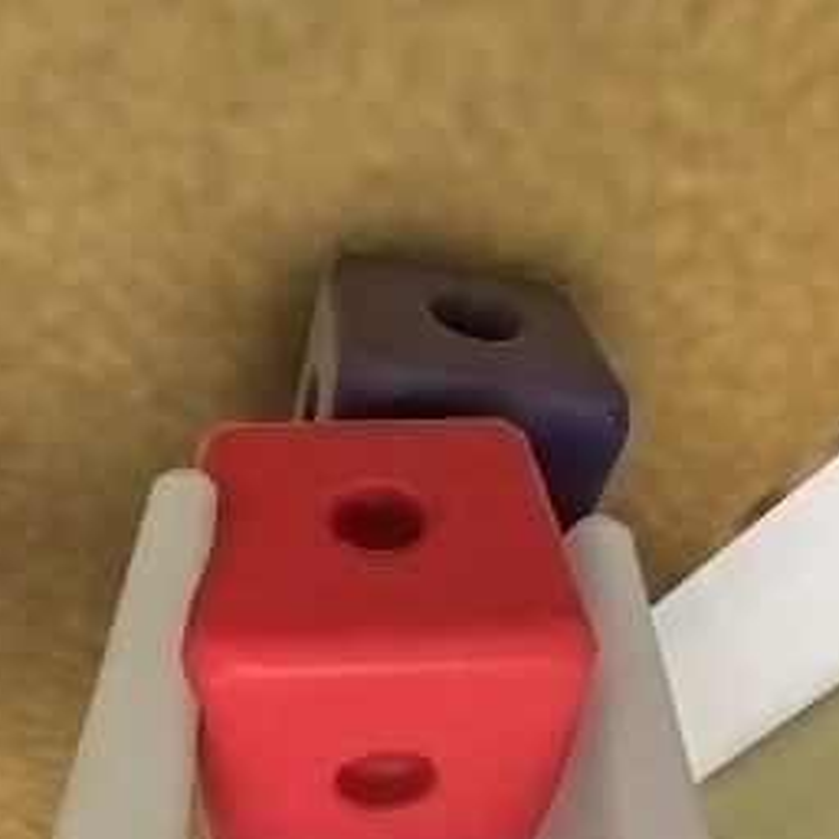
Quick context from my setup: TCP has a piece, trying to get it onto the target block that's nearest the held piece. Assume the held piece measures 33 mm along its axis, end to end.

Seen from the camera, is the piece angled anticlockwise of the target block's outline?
Yes
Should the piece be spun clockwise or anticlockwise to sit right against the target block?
clockwise
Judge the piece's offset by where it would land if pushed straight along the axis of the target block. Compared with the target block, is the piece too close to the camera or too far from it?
Too close
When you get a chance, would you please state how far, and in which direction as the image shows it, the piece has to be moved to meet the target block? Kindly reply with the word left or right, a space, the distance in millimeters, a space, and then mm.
right 11.6 mm
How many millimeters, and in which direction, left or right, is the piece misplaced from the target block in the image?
11.6 mm, left
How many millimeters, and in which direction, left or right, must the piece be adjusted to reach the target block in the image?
11.6 mm, right
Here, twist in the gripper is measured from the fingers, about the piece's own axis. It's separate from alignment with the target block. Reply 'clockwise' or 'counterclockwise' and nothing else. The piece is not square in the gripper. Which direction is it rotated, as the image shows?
counterclockwise
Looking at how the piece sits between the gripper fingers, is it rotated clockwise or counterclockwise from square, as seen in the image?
Counterclockwise
